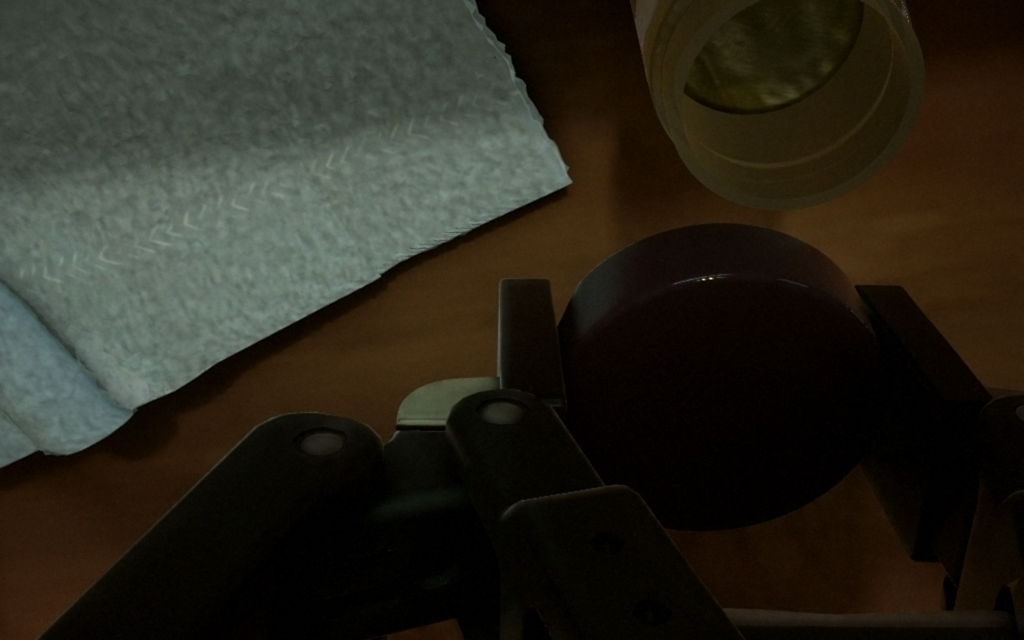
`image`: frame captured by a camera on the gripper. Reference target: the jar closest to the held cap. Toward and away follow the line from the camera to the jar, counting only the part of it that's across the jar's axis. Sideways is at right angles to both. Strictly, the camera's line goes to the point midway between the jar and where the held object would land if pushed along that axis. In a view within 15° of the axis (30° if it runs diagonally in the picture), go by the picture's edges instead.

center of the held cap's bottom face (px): (704, 358)
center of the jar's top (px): (795, 100)
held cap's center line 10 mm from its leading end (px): (715, 405)
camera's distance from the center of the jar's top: 18.5 cm
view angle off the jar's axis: 27 deg
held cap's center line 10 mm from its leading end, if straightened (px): (714, 404)
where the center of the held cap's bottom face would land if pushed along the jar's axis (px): (677, 228)
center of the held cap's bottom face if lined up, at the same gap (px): (847, 217)

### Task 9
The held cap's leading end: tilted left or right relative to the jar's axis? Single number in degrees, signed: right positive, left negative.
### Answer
-1

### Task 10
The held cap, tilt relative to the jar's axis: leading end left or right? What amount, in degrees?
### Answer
1 deg left

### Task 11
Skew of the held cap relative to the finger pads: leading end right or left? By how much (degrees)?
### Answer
1 deg left

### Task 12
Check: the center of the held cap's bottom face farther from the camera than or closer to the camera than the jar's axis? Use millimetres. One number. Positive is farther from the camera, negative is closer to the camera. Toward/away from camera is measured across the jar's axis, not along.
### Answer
+15.1

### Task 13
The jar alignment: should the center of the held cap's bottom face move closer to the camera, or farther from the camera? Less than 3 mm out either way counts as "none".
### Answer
closer

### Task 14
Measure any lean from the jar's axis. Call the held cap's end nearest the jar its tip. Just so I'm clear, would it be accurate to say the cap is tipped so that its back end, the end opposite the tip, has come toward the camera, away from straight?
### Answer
No

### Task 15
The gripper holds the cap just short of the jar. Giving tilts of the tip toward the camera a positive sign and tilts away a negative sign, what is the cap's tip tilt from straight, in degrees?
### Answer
+2°
